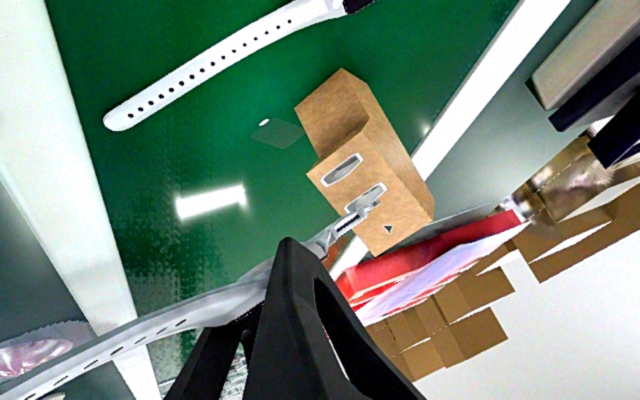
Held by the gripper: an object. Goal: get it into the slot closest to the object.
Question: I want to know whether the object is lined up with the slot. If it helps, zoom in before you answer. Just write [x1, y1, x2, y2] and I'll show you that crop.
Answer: [270, 180, 450, 360]
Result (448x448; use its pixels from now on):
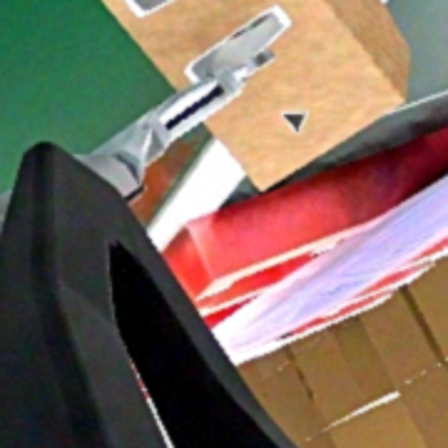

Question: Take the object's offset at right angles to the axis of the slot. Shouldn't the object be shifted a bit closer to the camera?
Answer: Yes

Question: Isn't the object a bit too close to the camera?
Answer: No

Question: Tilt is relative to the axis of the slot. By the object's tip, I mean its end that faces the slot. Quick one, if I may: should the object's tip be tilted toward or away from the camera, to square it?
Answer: Toward

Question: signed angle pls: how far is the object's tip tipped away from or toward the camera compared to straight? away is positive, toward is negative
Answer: +11.9°
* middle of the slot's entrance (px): (238, 49)
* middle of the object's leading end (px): (237, 79)
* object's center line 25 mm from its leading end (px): (207, 96)
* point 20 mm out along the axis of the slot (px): (223, 84)
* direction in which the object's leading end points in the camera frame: [0.32, -0.12, 0.94]
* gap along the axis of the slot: 9.9 mm
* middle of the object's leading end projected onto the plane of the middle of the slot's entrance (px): (244, 61)
